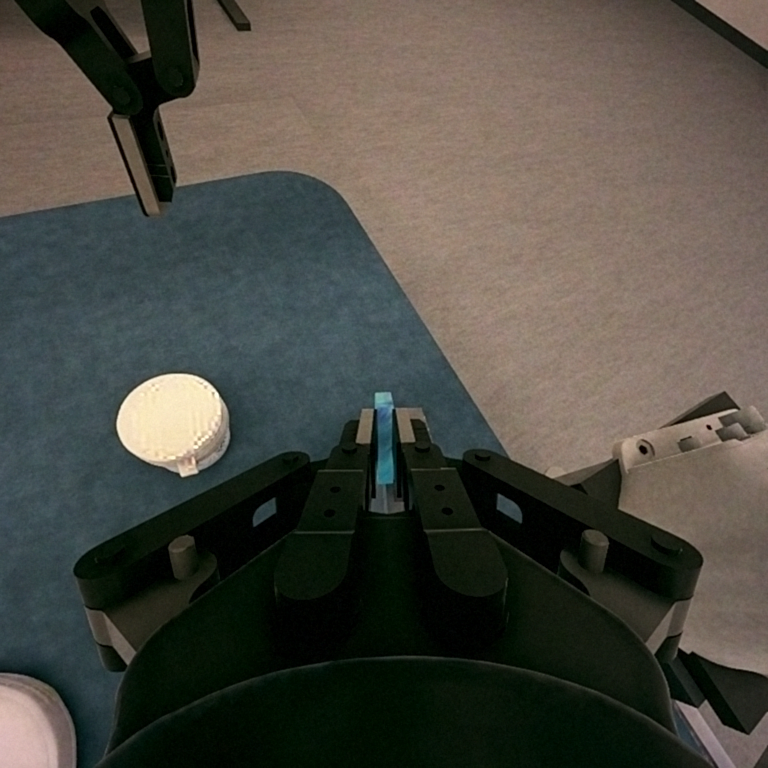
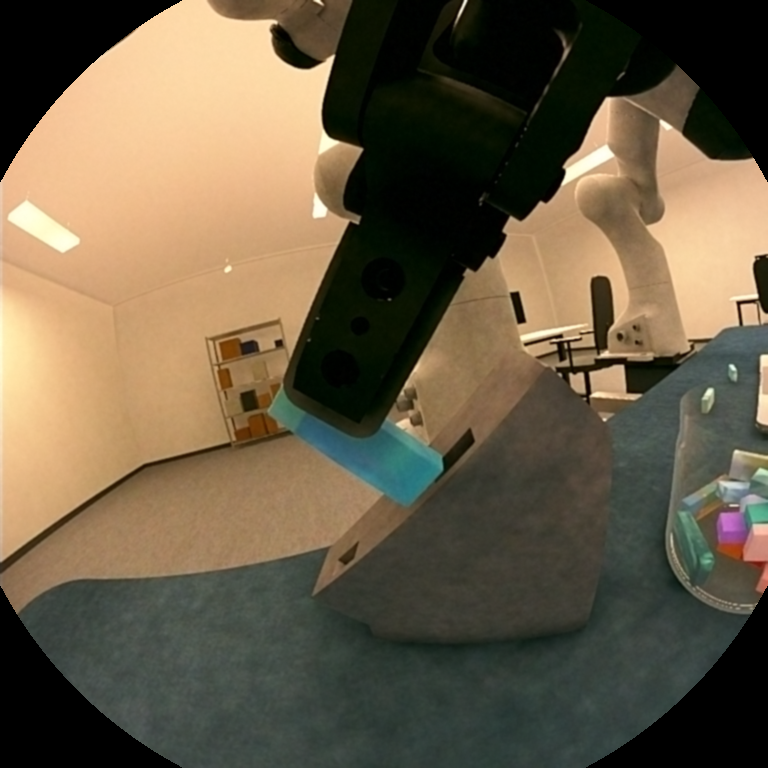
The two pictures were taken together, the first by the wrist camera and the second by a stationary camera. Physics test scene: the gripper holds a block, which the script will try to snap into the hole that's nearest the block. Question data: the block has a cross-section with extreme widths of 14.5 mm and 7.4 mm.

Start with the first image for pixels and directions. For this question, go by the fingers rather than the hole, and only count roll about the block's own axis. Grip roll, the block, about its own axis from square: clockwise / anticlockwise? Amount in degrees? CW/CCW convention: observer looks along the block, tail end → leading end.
4° anticlockwise
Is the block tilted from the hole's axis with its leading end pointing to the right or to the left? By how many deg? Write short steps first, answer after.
Leading end at (384, 474)
30 mm back along its center line: (384, 422)
If it were straight, that would be at (383, 422)
The difference has a component of 0.4 px to the right
At about 2.16 px/mm, that's 0.4 / 2.16 = 0.2 mm
Its tail end leans asin(0.2 / 30) = 0° that way
=> 0°
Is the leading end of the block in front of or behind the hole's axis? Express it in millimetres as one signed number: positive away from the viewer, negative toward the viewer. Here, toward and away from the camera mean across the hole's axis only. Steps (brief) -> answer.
The first image: leading end at (384, 474), hole at (402, 490)
The second image: leading end at (425, 482), hole at (453, 455)
Let g be the gap along the axis, d the offset away from the first image's camera, and s the offset to the right in the first image
s ≈ -8.9 mm
In the first image it looks 7.1 mm out along the axis: 0.76 g + 0.65 d + 0.02 s = 7.1
In the second image it looks 9.6 mm across the axis (down is positive): 0.9 d - 0.44 s = 9.6
Solving: g = 4.2 mm, d = 6.3 mm
=> 6.3
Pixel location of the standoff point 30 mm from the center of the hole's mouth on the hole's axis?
(403, 437)
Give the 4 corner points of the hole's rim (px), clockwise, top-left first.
(391, 479), (409, 478), (413, 501), (394, 502)
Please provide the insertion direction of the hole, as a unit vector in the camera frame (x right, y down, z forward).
[0.01, 0.91, 0.41]
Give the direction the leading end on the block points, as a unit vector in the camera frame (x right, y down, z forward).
[0.00, 0.91, 0.41]
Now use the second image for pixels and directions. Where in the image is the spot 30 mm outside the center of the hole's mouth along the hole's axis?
(361, 392)
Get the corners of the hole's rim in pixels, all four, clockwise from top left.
(470, 426), (475, 441), (434, 484), (434, 466)
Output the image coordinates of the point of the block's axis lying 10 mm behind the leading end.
(392, 461)
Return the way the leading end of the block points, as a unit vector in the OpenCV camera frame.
[0.82, 0.57, 0.05]
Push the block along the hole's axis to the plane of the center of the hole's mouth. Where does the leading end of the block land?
(437, 490)
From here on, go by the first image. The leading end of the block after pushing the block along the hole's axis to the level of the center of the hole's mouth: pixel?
(384, 481)
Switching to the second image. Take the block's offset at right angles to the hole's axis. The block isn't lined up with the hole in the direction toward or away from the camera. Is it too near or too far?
Too near
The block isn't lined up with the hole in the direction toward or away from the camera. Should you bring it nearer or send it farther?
Farther
